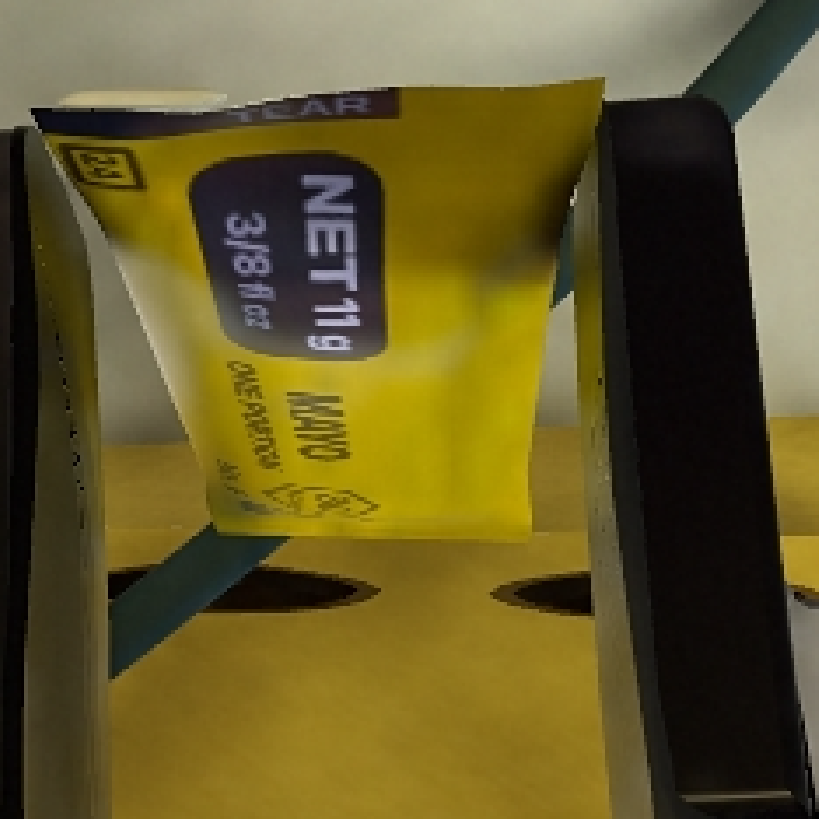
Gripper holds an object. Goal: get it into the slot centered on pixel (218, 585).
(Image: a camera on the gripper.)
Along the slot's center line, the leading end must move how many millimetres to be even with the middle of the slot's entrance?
Can't tell exactly when looking along the axis: about 25 to 49 mm. A side view would settle it.
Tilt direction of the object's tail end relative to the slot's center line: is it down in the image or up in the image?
Up
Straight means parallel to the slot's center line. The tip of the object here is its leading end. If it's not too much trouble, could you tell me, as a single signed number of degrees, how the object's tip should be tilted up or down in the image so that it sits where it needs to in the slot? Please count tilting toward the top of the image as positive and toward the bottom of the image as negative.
+2.8°
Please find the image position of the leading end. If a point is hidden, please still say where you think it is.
(373, 535)
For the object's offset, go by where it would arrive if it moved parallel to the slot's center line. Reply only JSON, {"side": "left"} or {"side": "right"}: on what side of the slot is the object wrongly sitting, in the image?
{"side": "right"}
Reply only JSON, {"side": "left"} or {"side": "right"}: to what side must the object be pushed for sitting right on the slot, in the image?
{"side": "left"}
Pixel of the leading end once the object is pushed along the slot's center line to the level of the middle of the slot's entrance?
(407, 584)
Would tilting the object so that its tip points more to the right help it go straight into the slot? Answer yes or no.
yes
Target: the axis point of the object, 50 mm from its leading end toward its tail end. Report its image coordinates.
(353, 376)
